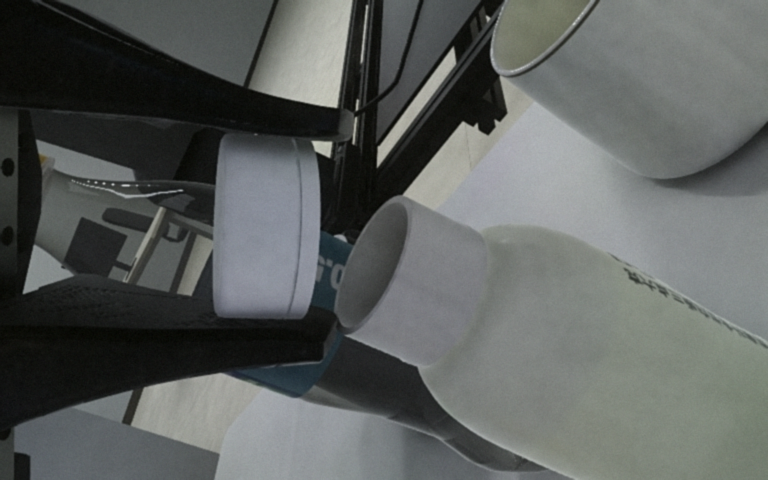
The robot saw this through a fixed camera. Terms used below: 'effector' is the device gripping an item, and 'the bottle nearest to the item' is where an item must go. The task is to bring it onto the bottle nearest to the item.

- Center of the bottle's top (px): (370, 263)
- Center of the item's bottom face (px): (301, 228)
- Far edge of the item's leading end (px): (287, 221)
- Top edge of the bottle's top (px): (402, 194)
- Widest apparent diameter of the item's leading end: 182 px
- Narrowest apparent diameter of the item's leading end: 33 px
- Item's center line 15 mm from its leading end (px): (230, 225)
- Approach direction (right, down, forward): [0.85, 0.40, 0.34]
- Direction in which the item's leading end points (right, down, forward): [0.95, 0.04, 0.30]
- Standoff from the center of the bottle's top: 17 mm
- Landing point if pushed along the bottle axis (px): (368, 259)
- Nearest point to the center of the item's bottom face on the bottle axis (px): (302, 232)
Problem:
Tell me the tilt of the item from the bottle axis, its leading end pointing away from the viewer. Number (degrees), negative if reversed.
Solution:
-2
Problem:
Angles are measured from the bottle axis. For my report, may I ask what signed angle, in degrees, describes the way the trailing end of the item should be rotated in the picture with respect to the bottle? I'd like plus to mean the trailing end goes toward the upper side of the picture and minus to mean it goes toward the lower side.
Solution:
+22°
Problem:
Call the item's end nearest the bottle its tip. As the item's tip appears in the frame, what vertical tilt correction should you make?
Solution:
Tip tilted down
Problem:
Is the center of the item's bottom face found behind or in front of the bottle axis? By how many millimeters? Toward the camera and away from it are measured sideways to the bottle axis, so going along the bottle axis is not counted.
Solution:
Behind, 3 mm
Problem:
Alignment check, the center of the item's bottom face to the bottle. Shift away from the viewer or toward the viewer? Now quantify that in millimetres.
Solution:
Toward, 3 mm
